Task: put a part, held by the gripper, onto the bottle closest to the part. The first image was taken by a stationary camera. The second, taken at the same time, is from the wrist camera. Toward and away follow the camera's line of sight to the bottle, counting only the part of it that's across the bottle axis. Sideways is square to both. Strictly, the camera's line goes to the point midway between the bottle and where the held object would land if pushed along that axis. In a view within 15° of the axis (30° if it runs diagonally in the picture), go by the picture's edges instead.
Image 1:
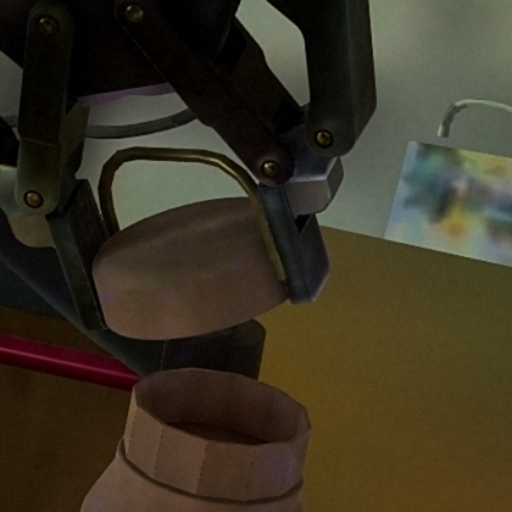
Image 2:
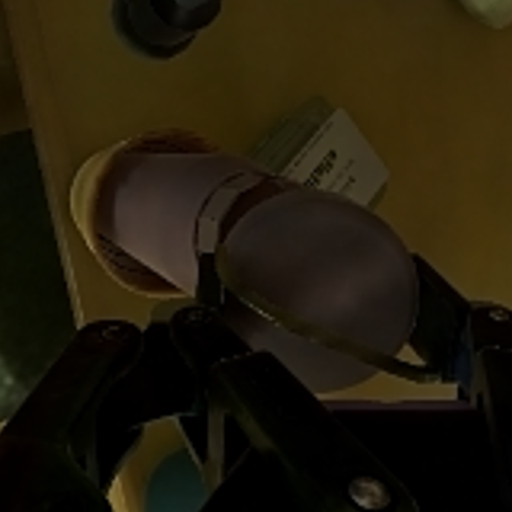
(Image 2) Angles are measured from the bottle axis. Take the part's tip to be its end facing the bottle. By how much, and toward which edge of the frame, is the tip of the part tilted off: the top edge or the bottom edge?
14° toward the top edge

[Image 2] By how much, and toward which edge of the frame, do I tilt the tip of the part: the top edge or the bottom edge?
14° toward the bottom edge

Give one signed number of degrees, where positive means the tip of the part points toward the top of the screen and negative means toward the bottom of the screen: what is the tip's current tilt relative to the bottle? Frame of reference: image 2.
14

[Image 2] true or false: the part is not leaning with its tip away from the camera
false

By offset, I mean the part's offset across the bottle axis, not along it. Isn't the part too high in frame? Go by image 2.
No

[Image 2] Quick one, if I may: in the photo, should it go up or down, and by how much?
Up, 8.8 mm

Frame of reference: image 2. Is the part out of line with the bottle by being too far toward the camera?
Yes

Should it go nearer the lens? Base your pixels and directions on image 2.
No

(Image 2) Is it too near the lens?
Yes
